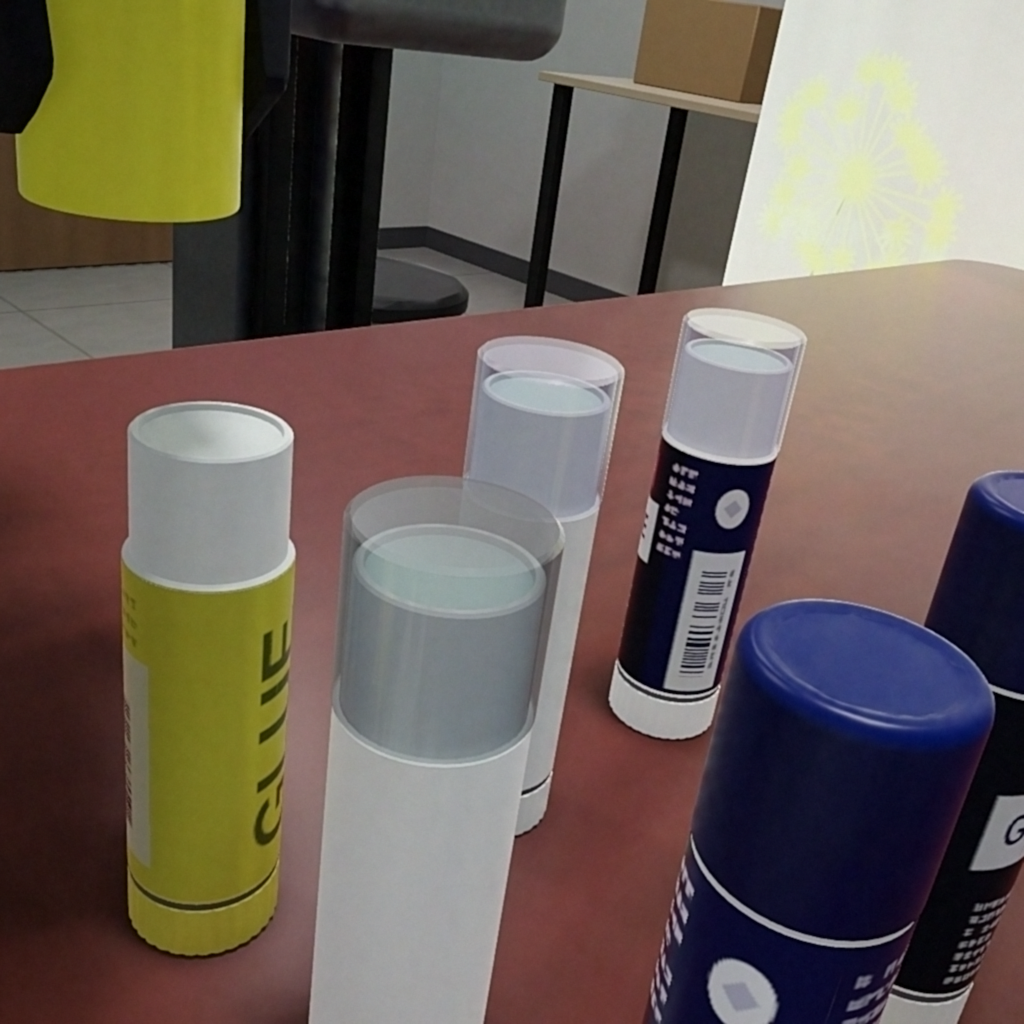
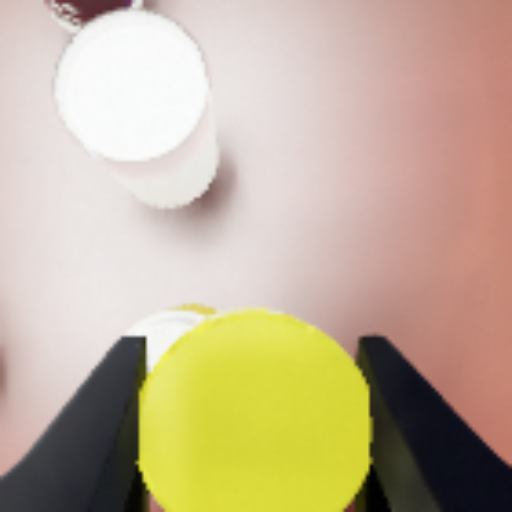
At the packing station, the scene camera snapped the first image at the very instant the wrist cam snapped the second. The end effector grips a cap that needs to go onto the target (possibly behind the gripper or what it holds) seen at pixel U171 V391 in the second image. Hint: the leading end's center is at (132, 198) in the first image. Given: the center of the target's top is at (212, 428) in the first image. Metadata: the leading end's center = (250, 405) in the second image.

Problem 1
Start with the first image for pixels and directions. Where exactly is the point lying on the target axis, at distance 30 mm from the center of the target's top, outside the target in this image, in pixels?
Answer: (215, 212)
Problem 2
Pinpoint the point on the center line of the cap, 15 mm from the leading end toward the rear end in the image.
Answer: (130, 66)
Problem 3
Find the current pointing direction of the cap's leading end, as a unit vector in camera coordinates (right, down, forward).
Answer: [-0.13, 0.90, 0.42]
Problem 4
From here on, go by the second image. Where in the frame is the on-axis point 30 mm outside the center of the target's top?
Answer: (158, 416)
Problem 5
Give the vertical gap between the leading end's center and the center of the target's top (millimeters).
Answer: 32
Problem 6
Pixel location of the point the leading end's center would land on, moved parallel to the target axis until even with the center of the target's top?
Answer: (246, 381)
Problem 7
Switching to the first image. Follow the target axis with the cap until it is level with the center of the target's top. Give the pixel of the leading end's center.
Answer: (135, 444)
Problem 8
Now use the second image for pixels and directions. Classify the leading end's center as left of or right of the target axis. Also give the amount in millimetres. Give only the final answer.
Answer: 12 mm right
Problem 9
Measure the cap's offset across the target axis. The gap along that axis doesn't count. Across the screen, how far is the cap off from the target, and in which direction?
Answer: 12 mm to the right
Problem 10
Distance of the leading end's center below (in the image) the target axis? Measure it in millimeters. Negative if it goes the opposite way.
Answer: -2
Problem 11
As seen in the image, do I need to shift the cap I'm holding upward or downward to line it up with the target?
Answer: downward
